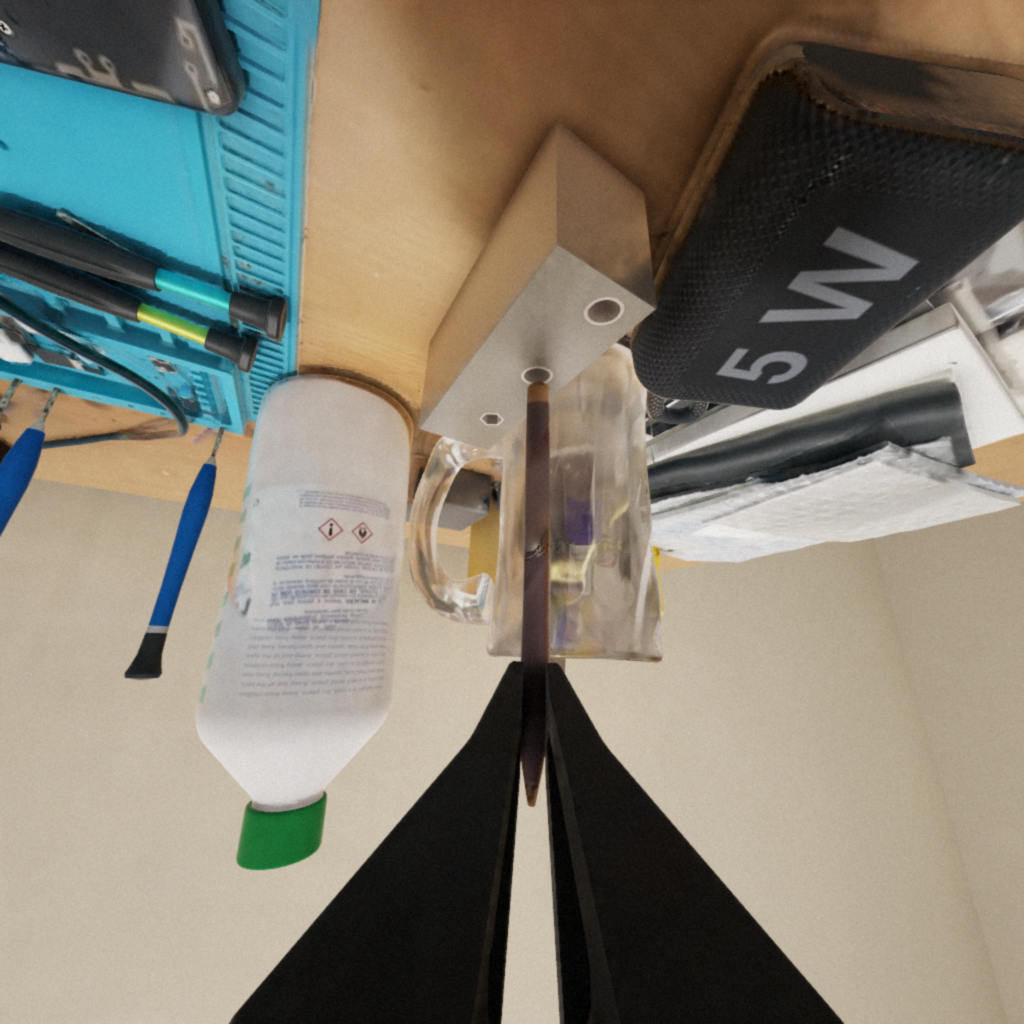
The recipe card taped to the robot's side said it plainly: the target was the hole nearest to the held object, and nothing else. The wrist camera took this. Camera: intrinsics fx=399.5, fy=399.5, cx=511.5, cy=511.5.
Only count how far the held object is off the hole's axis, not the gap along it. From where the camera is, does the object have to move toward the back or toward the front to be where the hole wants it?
front
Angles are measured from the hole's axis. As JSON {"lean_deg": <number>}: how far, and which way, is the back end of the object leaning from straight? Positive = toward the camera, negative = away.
{"lean_deg": 3}
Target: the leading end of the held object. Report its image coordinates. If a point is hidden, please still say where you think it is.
(538, 386)
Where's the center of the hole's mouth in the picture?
(537, 375)
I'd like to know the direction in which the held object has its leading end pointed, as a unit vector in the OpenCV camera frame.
[0.04, -0.92, 0.39]
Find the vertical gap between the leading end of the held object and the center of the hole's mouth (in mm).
1.2
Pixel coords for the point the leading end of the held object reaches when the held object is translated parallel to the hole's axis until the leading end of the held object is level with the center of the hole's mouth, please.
(538, 383)
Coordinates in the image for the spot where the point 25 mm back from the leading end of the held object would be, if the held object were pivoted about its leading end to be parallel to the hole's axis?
(537, 448)
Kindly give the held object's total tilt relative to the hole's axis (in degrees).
3
